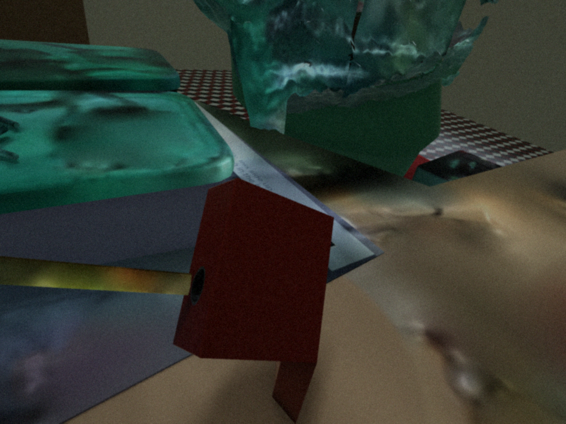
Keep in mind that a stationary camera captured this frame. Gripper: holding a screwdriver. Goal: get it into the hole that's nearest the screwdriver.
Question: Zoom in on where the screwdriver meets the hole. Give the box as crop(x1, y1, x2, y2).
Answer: crop(90, 220, 220, 350)
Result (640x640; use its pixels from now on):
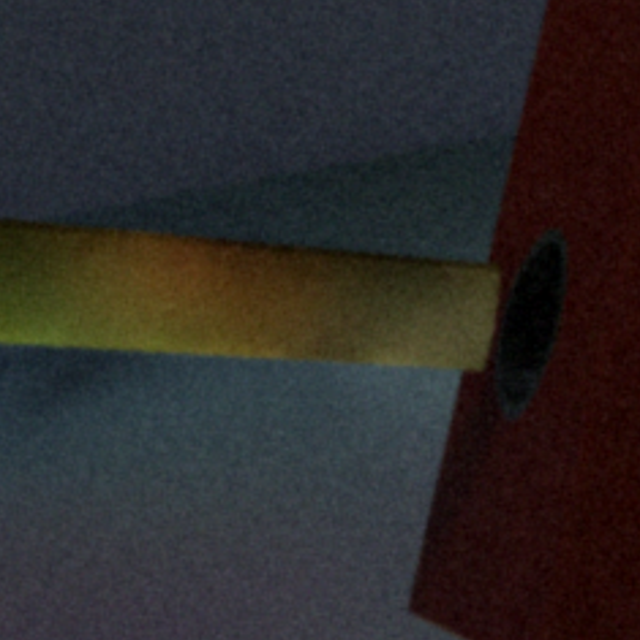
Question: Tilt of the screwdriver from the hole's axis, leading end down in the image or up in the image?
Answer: Up
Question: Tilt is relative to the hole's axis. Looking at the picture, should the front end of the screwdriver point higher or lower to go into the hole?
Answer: lower
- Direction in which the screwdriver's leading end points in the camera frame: [0.81, 0.20, 0.55]
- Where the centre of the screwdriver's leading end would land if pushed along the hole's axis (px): (526, 323)
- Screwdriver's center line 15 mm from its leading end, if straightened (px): (249, 274)
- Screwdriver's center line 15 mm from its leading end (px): (240, 296)
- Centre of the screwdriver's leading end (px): (494, 317)
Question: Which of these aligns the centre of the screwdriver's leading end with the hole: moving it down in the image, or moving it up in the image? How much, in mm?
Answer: 0 mm
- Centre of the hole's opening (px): (530, 322)
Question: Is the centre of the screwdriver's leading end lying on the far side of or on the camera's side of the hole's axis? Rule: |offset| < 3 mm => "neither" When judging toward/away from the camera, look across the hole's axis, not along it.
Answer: neither
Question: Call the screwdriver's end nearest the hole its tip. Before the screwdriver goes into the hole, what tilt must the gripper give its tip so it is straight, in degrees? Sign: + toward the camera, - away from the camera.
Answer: -3.2°
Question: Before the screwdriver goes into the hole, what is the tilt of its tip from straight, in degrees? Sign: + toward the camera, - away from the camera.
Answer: +3.2°
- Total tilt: 5.8°
